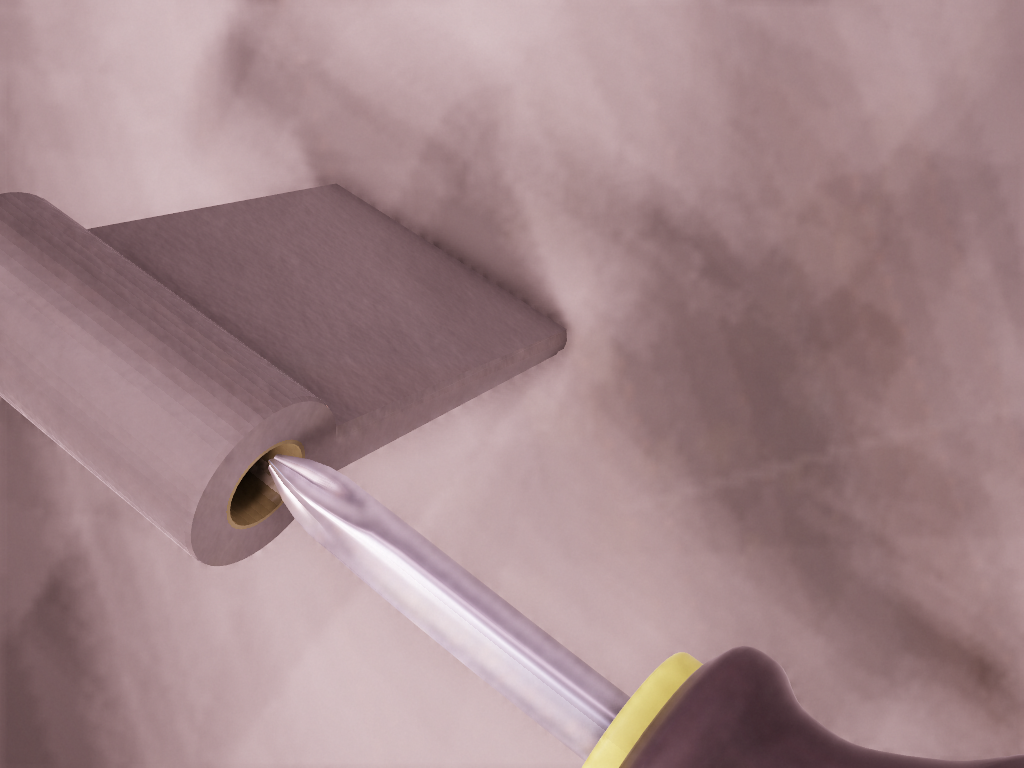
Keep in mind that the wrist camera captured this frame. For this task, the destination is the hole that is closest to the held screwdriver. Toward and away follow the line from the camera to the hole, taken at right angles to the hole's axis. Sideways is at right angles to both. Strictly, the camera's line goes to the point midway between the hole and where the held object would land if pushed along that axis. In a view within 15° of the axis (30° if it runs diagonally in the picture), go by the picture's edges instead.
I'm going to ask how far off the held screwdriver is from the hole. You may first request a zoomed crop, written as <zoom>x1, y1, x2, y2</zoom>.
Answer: <zoom>150, 340, 480, 670</zoom>
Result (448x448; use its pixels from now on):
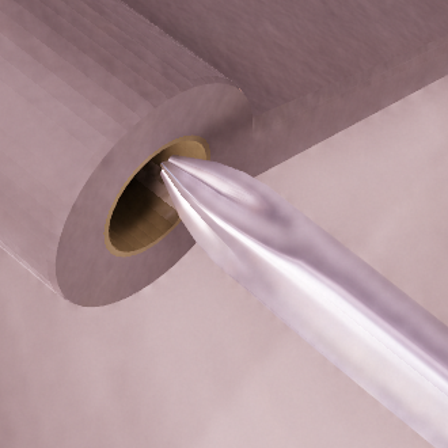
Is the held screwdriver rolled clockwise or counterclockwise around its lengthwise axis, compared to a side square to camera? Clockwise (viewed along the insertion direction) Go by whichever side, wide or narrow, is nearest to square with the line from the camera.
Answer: clockwise
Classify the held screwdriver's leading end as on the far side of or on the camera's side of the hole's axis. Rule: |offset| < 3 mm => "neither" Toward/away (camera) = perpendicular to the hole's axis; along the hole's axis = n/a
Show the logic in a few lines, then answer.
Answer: Leading end at (167, 164), hole at (159, 196)
Gap along the axis ≈ 0.2 mm
Pushed straight in, it lands at (165, 163)
Its miss has a component of 16.0 px towards the camera
Scale that way ≈ 7.18 px/mm
Offset = 16.0 / 7.18 = 2.2 mm
Final answer: neither
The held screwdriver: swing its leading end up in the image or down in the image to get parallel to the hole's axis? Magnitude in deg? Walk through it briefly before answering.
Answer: Leading end at (167, 164)
20 mm back along its center line: (392, 346)
If it were straight, that would be at (396, 340)
The difference has a component of 6.3 px down in the image
At about 16.55 px/mm, that's 6.3 / 16.55 = 0.4 mm
Its tail end leans asin(0.4 / 20) = 1° that way, so its leading end points up in the image
Final answer: down, 1°
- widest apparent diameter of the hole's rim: 136 px
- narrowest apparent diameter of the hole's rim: 62 px
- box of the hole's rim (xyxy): [108, 141, 206, 251]
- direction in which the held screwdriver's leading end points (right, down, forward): [-0.76, -0.53, 0.37]
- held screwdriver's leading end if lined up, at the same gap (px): (160, 197)
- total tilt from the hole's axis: 1°
